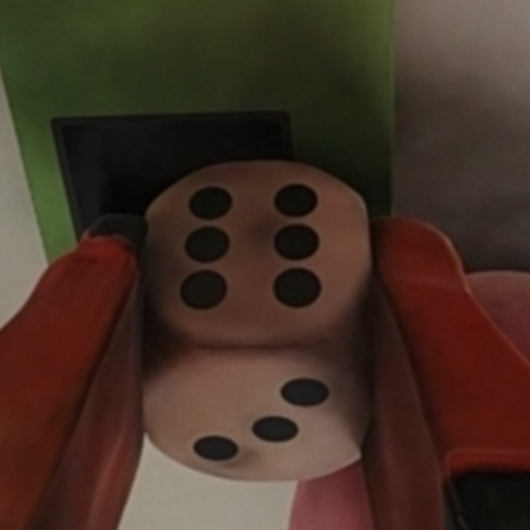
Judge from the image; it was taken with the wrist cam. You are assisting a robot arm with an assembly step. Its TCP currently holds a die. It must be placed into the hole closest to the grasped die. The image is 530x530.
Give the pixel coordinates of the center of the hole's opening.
(181, 209)
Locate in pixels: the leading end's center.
(262, 231)
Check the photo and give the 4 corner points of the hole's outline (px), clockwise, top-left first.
(59, 125), (280, 118), (293, 287), (95, 289)
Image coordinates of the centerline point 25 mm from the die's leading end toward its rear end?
(259, 401)
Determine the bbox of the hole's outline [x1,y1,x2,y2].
[59, 118, 293, 289]
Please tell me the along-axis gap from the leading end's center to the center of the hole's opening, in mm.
3.4 mm
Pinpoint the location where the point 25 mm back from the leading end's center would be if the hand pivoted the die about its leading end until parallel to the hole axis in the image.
(254, 386)
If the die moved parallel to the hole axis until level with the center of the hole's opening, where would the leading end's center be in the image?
(263, 214)
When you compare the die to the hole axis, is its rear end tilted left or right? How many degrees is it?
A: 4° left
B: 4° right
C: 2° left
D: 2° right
D
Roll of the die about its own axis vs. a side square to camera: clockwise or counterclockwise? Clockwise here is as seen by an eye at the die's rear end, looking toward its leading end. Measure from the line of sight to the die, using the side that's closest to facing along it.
counterclockwise
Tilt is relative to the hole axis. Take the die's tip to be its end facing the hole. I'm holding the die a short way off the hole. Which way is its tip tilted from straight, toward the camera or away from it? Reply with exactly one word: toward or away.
toward
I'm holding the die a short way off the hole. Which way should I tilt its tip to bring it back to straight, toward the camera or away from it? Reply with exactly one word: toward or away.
away
